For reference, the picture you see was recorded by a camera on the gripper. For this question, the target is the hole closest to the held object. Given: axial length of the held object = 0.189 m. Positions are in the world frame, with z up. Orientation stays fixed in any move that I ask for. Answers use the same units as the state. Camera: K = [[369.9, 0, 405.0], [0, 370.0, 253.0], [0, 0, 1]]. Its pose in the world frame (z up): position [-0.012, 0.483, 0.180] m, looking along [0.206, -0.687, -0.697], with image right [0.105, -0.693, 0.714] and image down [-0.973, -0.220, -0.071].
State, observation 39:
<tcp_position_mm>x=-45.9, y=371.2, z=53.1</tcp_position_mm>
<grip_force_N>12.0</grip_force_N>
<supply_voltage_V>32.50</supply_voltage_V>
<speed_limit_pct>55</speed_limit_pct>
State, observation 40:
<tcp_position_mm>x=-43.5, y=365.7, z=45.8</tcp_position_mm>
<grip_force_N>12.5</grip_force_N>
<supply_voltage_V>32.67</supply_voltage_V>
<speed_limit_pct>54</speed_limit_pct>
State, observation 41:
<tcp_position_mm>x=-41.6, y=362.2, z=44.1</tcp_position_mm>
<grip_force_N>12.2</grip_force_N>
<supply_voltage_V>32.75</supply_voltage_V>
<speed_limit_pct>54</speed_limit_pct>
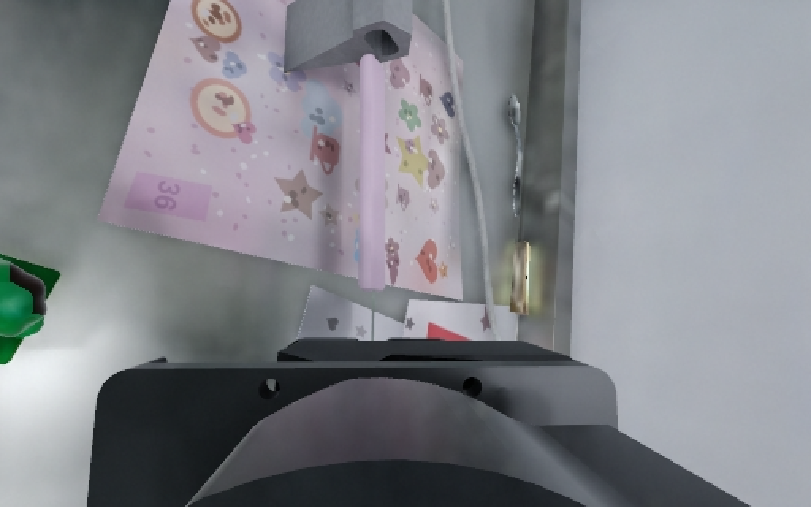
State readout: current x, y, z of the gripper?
x=-41.6, y=362.2, z=44.1
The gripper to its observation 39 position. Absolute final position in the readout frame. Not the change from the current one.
x=-45.9, y=371.2, z=53.1
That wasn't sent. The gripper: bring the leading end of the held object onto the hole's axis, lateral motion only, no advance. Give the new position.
x=-41.4, y=360.6, z=48.8
